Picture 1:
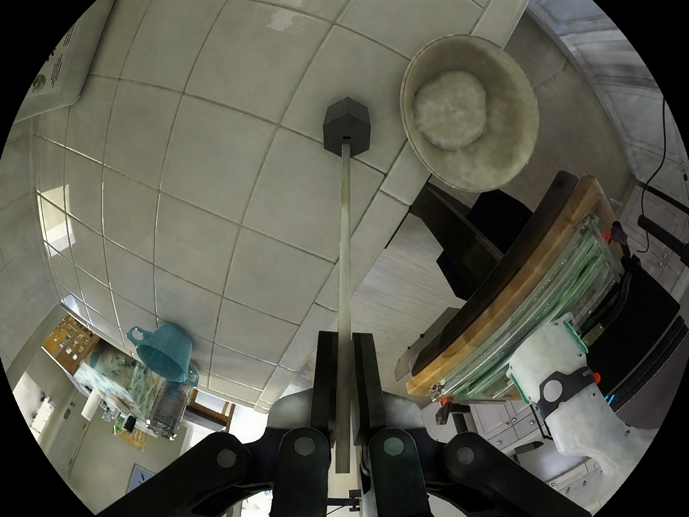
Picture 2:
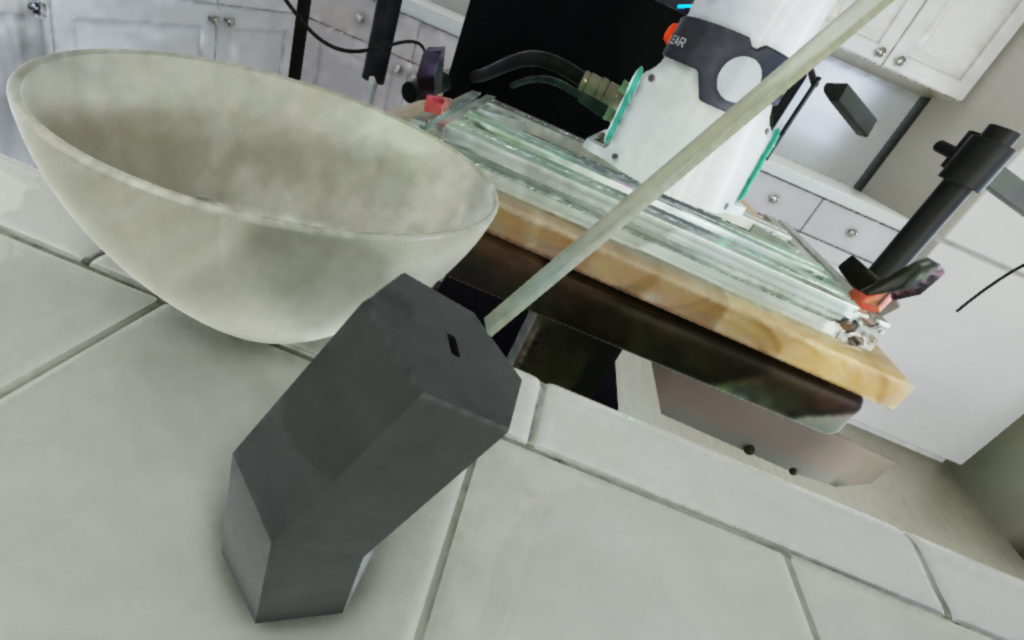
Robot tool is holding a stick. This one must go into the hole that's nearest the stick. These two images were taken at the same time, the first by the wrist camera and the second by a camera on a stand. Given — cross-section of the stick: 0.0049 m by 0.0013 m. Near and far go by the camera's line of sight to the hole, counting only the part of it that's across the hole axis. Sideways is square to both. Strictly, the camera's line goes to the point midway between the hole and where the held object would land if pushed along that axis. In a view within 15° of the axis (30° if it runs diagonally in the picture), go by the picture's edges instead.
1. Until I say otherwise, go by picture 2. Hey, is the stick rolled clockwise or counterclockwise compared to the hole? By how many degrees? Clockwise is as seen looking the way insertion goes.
Clockwise, 7.9°
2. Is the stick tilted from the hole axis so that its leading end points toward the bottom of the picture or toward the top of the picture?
Up
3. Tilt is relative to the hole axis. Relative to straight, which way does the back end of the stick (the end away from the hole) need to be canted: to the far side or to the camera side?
Camera side
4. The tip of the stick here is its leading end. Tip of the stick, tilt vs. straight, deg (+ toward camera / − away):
4.1°
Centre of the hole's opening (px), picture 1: [346, 137]
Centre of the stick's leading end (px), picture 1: [346, 144]
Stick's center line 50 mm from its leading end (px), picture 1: [345, 197]
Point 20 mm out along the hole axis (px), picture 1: [346, 151]
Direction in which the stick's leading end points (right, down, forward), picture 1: [0.01, -0.86, 0.52]
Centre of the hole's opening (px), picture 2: [453, 345]
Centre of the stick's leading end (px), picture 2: [487, 327]
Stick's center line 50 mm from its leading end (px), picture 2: [734, 119]
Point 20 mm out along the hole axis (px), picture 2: [531, 266]
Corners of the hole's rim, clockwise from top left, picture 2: [446, 332], [455, 336], [460, 357], [451, 353]
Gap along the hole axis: 6.5 mm
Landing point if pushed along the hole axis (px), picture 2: [463, 351]
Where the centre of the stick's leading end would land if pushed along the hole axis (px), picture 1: [346, 140]
